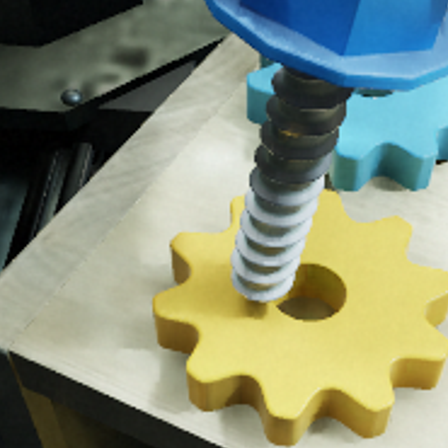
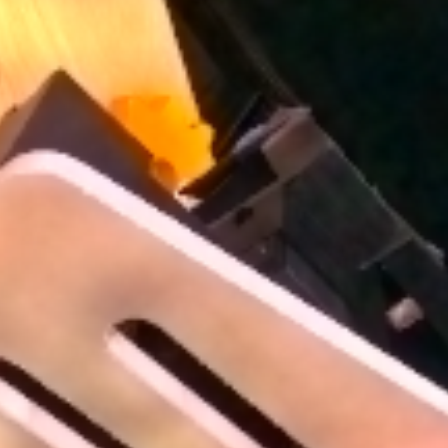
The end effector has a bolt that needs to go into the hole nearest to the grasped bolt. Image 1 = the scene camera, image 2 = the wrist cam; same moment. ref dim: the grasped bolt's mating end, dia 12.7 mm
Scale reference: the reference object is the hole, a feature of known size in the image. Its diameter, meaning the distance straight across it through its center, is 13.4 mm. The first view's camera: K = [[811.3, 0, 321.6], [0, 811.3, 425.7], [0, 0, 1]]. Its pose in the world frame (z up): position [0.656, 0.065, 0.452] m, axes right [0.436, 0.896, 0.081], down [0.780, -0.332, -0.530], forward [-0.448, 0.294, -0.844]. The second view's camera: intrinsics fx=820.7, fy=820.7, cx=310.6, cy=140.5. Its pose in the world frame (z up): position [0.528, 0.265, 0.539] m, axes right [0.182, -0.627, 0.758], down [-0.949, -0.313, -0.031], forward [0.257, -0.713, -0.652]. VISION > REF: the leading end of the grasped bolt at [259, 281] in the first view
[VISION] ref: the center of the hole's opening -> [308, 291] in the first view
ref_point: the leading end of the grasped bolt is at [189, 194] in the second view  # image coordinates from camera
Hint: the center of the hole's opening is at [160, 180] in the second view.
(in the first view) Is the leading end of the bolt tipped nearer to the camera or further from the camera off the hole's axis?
nearer
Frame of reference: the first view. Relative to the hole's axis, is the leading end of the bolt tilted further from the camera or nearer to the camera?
nearer
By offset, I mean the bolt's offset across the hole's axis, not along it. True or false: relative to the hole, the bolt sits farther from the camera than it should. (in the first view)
False
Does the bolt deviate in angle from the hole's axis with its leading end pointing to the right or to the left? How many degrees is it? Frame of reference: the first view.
10° left
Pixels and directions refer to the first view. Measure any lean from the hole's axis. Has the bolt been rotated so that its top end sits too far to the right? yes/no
yes
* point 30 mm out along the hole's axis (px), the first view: [322, 153]
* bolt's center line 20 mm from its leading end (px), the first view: [285, 186]
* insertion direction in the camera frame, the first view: [-0.08, 0.53, 0.84]
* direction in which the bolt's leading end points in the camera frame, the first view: [-0.26, 0.58, 0.77]
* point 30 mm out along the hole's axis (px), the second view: [229, 181]
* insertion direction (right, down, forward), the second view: [-0.76, 0.03, 0.65]
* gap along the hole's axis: 0.4 cm
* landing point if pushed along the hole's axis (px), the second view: [180, 194]
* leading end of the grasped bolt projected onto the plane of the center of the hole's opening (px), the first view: [258, 297]
